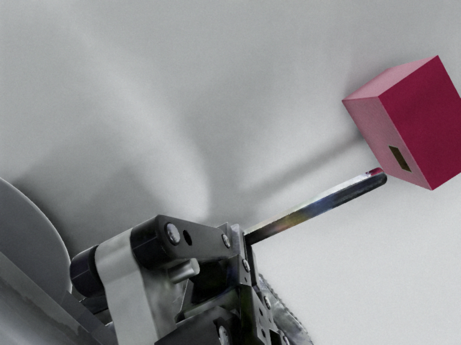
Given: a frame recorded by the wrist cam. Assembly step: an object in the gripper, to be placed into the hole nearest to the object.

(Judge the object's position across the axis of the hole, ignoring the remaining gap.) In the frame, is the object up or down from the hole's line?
It's down from the line in the frame.
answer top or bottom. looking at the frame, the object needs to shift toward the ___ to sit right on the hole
top
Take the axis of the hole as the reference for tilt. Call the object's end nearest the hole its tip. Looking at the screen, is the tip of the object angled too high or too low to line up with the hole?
Too low
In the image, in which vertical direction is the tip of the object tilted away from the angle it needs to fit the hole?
Down
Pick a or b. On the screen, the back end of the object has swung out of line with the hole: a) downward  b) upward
b
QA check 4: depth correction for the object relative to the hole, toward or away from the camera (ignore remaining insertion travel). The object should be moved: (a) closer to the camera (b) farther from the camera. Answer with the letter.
a
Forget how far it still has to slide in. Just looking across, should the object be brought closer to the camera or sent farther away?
closer
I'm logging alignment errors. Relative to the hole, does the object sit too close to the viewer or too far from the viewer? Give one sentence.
It sits too far from the viewer.
